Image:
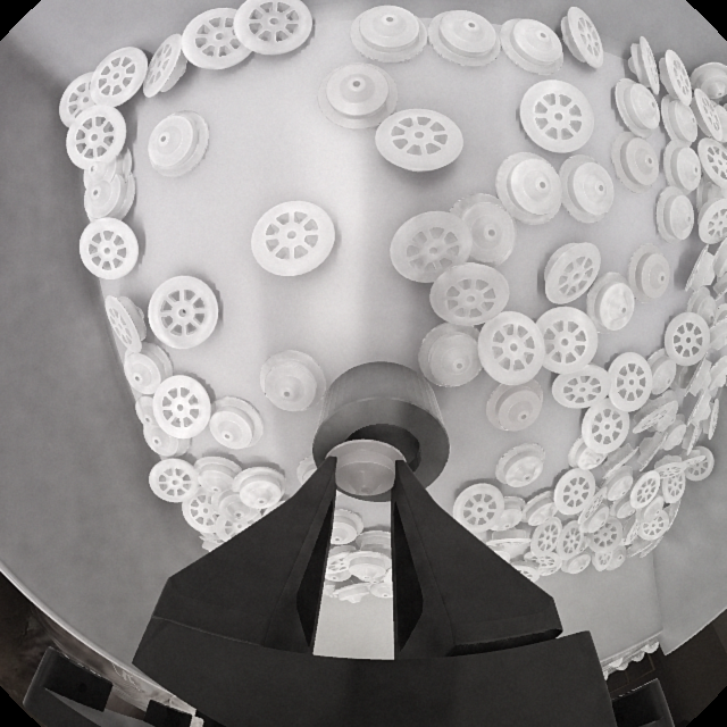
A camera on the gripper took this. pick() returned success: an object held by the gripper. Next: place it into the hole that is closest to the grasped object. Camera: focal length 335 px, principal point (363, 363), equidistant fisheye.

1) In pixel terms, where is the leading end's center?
(365, 463)
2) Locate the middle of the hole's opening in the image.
(381, 457)
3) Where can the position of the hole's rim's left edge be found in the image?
(340, 456)
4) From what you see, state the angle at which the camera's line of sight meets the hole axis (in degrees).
40°
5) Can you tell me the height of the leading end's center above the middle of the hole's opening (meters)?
0.0038 m
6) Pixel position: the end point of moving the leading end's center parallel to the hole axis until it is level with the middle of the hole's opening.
(365, 456)
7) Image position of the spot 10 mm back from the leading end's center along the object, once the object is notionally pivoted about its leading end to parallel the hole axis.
(365, 483)
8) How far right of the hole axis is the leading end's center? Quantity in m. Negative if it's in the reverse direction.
-0.0056
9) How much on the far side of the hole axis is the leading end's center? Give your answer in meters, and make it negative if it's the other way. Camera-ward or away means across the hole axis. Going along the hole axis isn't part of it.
-0.0005
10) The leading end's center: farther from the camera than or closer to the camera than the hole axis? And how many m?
closer, 0.0005 m
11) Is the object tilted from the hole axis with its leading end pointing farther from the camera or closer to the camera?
closer
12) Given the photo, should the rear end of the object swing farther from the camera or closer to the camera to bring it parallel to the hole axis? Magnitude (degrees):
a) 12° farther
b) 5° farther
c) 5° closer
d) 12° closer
d
